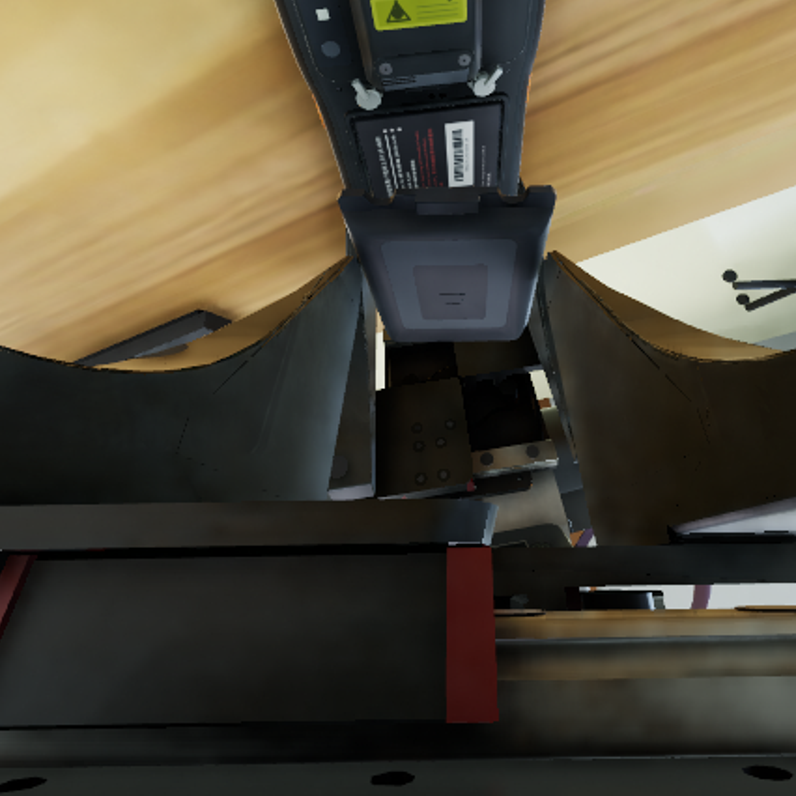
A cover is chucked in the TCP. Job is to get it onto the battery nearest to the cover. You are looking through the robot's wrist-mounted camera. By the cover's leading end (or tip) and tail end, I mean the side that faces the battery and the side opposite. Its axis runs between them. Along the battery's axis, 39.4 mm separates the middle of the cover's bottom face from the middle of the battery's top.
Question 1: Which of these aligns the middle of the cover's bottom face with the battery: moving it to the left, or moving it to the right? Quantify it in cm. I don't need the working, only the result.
0.04 cm left
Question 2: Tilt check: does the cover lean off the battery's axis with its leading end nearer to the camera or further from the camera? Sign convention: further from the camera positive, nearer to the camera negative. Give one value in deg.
+1.4
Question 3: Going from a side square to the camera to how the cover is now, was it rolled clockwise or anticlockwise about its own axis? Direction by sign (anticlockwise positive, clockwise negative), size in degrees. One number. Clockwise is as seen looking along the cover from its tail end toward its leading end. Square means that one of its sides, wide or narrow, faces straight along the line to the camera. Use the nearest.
+1.9
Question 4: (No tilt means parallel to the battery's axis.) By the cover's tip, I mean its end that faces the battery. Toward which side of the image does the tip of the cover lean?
Right
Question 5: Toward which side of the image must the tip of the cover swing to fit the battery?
Left
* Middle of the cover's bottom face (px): [452, 272]
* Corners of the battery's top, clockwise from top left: [353, 122], [504, 105], [494, 231], [386, 246]
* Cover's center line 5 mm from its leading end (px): [452, 285]
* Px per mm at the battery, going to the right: 2.5
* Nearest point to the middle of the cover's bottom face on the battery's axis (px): [451, 272]
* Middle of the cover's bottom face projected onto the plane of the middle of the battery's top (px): [437, 187]
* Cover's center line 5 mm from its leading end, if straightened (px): [454, 285]
